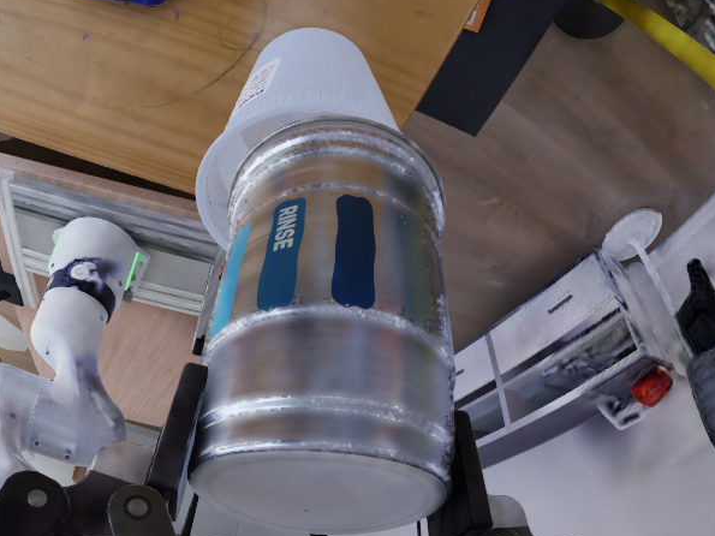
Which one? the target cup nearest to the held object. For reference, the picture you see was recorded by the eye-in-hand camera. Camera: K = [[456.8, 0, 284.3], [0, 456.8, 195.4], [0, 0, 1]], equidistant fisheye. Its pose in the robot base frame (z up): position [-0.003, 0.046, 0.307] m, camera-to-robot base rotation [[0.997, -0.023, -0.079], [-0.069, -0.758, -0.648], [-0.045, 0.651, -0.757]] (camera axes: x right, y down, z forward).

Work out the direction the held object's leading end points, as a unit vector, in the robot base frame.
[0.06, -0.14, -0.99]
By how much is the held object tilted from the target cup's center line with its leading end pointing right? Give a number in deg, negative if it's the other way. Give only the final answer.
3.3
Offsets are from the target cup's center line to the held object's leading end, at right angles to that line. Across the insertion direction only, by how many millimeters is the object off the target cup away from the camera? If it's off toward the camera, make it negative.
-14.8 mm
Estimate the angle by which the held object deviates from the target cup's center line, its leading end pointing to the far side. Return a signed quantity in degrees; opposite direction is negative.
8.2
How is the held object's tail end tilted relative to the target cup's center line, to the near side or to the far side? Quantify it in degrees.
8.2° to the near side
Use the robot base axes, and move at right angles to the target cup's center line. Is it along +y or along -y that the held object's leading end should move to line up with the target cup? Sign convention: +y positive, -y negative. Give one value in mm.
-14.8
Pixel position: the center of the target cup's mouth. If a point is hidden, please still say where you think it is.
(312, 206)
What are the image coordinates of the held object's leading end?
(336, 216)
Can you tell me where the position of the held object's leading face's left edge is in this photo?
(228, 215)
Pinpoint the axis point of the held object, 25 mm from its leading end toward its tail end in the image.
(334, 253)
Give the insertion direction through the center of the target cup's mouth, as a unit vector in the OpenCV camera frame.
[0.04, -0.65, 0.76]
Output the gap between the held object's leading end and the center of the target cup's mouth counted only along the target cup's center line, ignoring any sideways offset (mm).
23.3
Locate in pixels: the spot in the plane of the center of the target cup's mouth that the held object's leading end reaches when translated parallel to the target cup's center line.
(334, 183)
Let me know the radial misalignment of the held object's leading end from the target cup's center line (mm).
18.4
